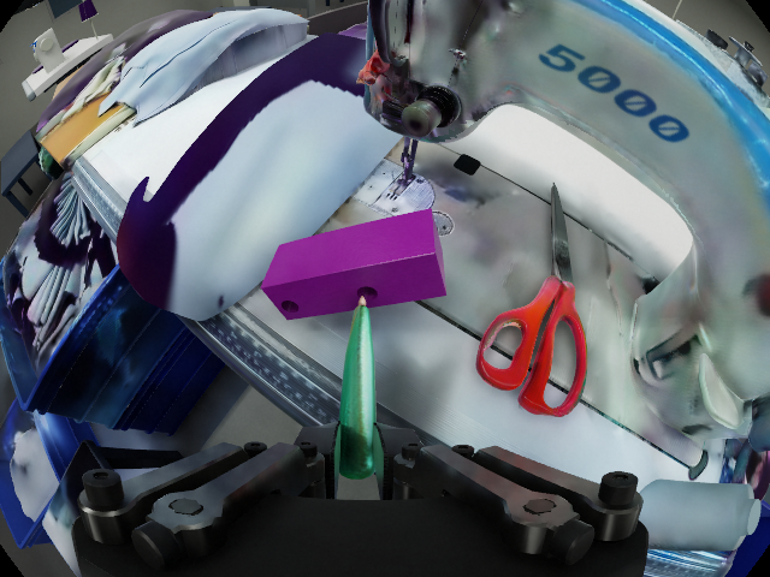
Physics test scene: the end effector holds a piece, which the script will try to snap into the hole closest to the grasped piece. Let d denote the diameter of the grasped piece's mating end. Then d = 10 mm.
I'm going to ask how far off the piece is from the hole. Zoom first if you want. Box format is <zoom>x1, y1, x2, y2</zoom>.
<zoom>320, 250, 450, 380</zoom>
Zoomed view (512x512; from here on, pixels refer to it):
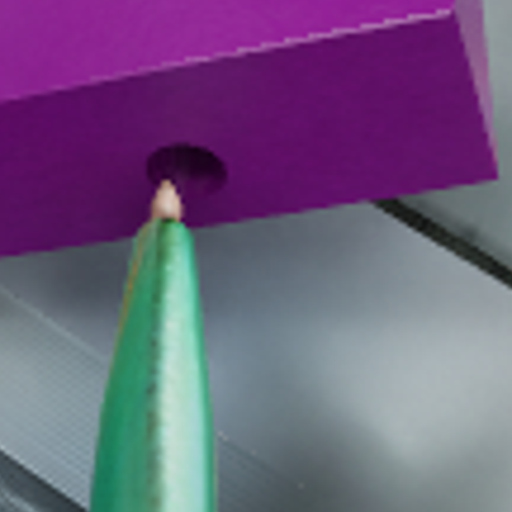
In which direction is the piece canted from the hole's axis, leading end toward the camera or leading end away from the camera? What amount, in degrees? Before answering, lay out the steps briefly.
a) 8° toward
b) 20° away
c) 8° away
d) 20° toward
If it were straight, the piece would be seen about 49° from end-on
It's seen about 57° from end-on
Its back end leans 57 - 49 = 8° away from the camera, so its leading end points toward the camera
Final answer: a
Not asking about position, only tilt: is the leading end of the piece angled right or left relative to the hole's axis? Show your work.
Leading end at (167, 182)
30 mm back along its center line: (158, 378)
If it were straight, that would be at (141, 363)
The difference has a component of 18.9 px right
At about 7.95 px/mm, that's 18.9 / 7.95 = 2.4 mm
Its back end leans asin(2.4 / 30) = 5° that way, so its leading end points left
Final answer: left
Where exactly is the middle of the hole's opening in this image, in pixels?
(186, 172)
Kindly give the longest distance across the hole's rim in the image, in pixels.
83 px
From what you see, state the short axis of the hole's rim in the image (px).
54 px
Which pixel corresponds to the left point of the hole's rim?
(145, 166)
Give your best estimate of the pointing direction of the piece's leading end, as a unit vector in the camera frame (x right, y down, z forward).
[0.00, -0.82, 0.57]
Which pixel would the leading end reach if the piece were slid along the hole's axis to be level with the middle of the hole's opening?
(168, 170)
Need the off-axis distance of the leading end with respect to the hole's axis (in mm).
2.5 mm
